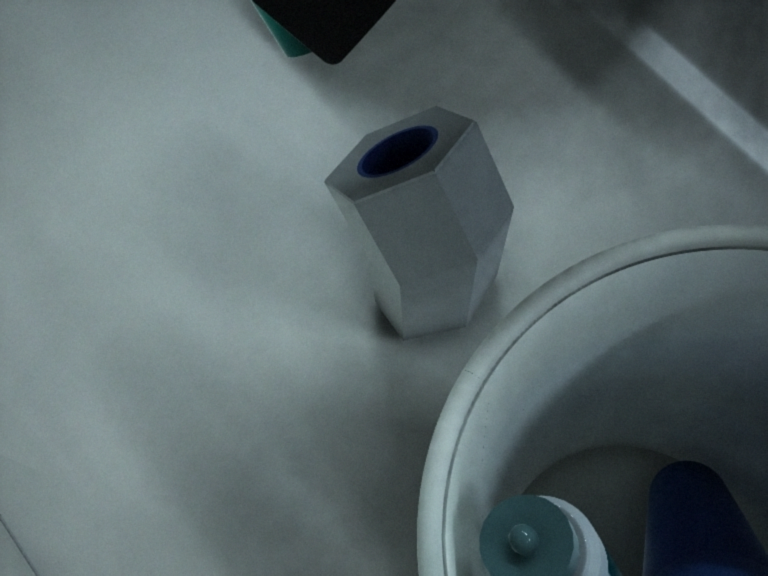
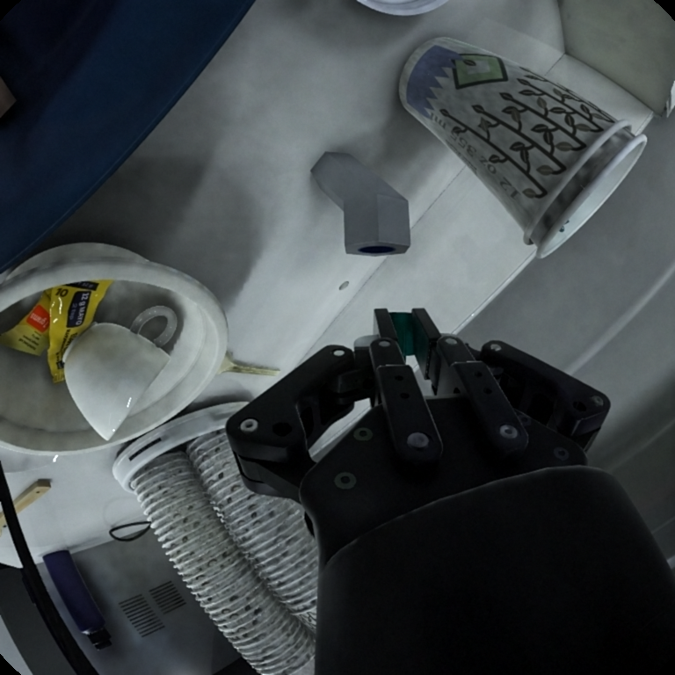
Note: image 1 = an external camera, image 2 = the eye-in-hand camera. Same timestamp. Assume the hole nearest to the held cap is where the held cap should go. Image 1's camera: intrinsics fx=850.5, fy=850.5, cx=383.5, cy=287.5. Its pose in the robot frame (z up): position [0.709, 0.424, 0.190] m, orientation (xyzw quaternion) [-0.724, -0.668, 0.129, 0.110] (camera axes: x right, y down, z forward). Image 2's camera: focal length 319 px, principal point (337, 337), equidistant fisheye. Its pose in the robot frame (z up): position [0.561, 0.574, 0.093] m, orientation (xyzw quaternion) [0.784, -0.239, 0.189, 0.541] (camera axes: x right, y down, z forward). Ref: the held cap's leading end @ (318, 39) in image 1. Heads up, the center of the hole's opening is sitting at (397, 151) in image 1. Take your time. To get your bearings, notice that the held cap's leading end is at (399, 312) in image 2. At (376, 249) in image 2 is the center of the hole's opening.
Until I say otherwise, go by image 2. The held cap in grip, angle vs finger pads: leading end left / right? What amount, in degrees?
Right, 2°
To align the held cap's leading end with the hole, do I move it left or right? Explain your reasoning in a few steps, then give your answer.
Leading end at (399, 312), hole at (376, 249)
Gap along the axis ≈ 34.5 mm
Pushed straight in, it lands at (397, 250)
Its miss has a component of 20.7 px right
Scale that way ≈ 1.82 px/mm
Offset = 20.7 / 1.82 = 11.4 mm
Answer: Left
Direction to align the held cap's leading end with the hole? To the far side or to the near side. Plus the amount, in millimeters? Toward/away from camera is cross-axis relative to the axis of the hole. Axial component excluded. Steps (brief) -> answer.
Image 2: leading end at (399, 312), hole at (376, 249)
Image 1: leading end at (318, 39), hole at (397, 151)
Let g be the gap along the axis, d the offset away from image 2's camera, and s the offset to the right in image 2
s ≈ 11.4 mm
In image 2 it looks 34.1 mm out along the axis: 0.98 g + 0.21 d - 0.01 s = 34.1
In image 1 it looks -3.9 mm across the axis (right is positive): -0.99 d - 0.16 s = -3.9
Solving: g = 34.5 mm, d = 2.1 mm
Answer: Near side, 2.1 mm
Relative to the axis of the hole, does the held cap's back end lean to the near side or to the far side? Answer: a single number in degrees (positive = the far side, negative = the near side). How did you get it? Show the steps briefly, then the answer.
If it were straight, the held cap would be seen about 89° from end-on
It's seen about 88° from end-on
Its back end leans 89 - 88 = 1° to the near side, so its leading end points to the far side
Answer: -1
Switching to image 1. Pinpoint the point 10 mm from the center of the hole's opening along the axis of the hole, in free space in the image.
(378, 115)
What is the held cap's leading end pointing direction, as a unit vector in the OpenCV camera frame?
[0.41, 0.77, 0.49]
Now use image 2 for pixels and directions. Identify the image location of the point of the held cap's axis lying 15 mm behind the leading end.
(398, 340)
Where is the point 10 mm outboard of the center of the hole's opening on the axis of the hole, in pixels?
(377, 267)
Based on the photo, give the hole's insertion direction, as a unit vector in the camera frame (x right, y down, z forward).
[-0.02, -1.00, -0.06]
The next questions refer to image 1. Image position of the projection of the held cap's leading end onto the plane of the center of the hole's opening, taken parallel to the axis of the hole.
(390, 176)
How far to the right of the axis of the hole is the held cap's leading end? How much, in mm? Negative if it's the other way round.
-4.1
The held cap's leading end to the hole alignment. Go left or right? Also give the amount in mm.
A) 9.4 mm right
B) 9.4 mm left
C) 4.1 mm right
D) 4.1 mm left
C
